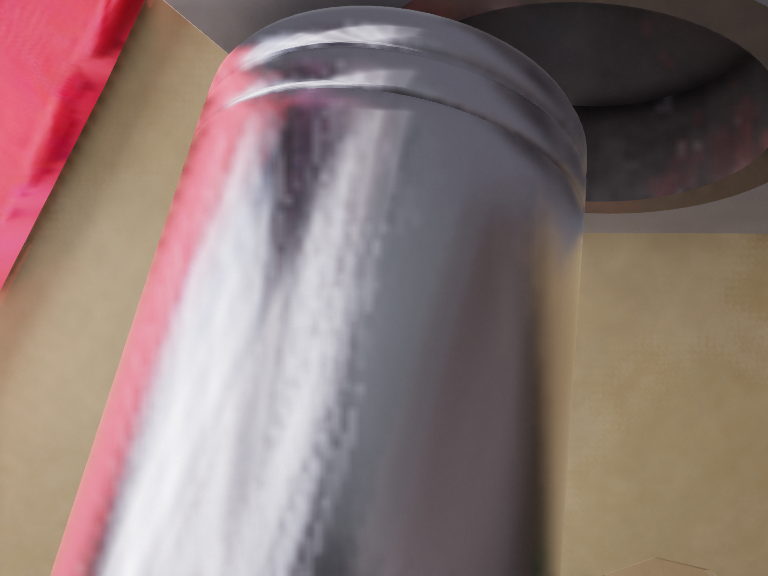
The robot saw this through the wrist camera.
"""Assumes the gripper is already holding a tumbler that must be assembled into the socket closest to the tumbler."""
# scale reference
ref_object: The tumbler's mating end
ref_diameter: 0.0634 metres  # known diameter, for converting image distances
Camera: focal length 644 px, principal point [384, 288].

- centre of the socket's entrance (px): [568, 127]
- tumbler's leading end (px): [397, 138]
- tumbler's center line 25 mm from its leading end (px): [372, 269]
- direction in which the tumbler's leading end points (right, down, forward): [0.17, -0.92, 0.35]
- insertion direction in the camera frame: [0.20, -0.95, 0.22]

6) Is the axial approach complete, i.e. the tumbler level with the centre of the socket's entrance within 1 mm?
no
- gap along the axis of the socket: 10.9 mm
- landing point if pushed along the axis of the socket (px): [409, 82]
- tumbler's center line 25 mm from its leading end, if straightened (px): [366, 275]

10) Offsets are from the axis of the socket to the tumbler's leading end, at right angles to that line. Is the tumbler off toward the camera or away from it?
toward

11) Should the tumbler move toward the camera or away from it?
away

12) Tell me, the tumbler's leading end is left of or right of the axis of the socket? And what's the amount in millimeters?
29.2 mm left

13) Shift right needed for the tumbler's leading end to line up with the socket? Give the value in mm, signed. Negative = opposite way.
29.2

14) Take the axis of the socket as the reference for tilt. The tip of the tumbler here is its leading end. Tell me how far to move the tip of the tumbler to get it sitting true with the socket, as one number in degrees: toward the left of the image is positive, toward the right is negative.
-3°

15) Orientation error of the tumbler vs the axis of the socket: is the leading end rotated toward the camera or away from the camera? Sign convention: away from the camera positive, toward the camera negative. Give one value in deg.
8

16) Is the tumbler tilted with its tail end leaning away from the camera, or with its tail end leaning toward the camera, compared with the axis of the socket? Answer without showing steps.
toward
